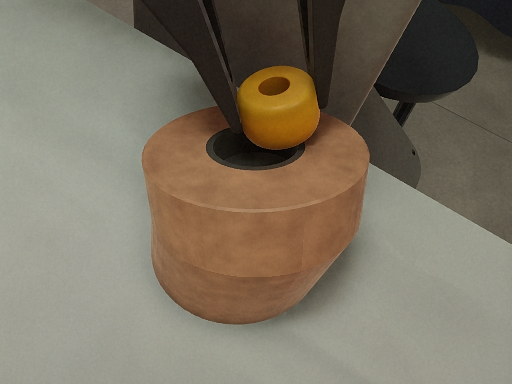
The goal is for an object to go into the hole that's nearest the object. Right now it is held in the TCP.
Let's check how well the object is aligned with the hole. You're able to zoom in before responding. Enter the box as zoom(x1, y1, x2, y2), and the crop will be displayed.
zoom(140, 0, 400, 260)
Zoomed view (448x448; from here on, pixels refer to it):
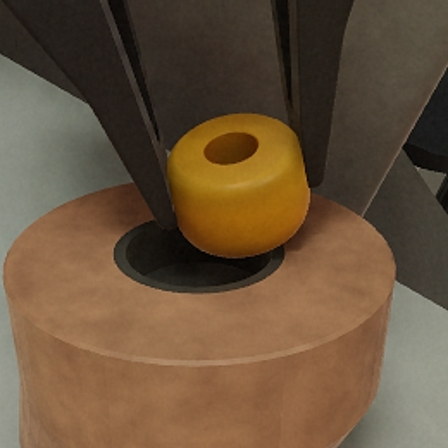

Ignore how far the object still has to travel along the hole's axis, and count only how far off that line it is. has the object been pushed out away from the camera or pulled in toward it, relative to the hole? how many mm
pushed out away from the camera, 7.2 mm

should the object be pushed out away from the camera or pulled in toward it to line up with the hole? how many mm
pulled in toward the camera, 7.2 mm

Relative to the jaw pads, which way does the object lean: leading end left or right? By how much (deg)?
0°

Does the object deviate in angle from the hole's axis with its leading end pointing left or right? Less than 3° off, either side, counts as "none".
right

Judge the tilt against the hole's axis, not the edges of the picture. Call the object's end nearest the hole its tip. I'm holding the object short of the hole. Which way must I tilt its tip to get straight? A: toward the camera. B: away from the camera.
A

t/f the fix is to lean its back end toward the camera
false
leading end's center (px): (244, 220)
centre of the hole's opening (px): (198, 249)
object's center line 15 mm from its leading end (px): (233, 162)
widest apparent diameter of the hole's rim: 147 px
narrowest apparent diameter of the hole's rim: 69 px
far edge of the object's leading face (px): (241, 182)
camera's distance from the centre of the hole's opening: 16.3 cm
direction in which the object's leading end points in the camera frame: [0.19, 0.66, 0.73]
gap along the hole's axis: 3.4 mm
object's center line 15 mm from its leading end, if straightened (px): (246, 151)
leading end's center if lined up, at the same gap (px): (198, 235)
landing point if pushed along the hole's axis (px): (244, 234)
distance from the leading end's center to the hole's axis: 11.9 mm
